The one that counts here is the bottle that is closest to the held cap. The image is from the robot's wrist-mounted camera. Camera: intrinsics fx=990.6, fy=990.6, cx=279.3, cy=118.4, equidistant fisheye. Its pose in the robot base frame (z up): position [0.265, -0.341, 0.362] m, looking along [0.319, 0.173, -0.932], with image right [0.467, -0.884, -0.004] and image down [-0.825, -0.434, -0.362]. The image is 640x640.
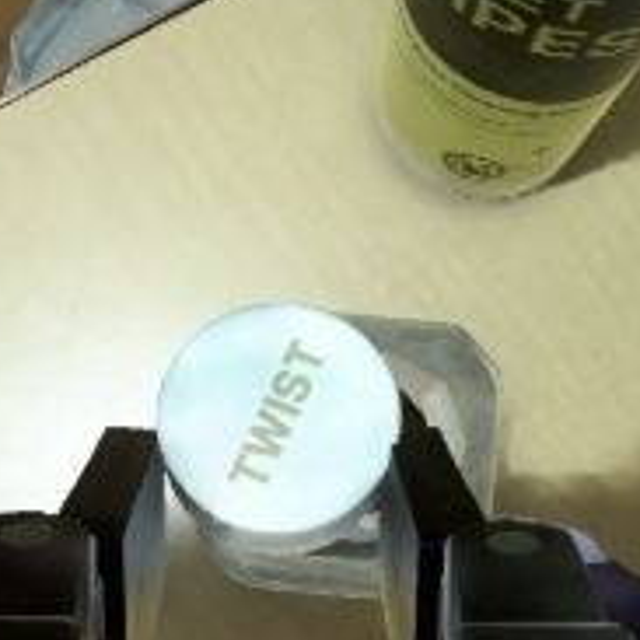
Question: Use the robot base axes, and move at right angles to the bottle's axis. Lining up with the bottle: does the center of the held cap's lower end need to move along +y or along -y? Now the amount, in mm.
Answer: -y, 12.1 mm
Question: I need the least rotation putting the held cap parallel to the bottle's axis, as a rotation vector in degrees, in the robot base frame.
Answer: [4, -6, 0]
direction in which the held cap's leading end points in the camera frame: [0.02, 0.48, 0.88]
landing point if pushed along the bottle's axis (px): [279, 447]
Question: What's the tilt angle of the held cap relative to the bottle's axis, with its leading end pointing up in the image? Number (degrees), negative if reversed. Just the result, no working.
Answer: -7
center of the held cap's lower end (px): [279, 446]
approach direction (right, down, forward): [0.00, 0.36, 0.93]
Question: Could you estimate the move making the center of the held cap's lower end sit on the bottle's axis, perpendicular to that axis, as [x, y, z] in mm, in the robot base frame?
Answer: [7.4, -12.1, 0.0]
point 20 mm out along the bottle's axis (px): [390, 433]
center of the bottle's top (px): [376, 440]
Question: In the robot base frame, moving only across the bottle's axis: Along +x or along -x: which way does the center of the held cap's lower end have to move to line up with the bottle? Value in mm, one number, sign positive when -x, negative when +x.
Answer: -7.4
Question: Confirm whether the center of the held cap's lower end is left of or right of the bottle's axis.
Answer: left
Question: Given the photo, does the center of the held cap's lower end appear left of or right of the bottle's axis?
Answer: left
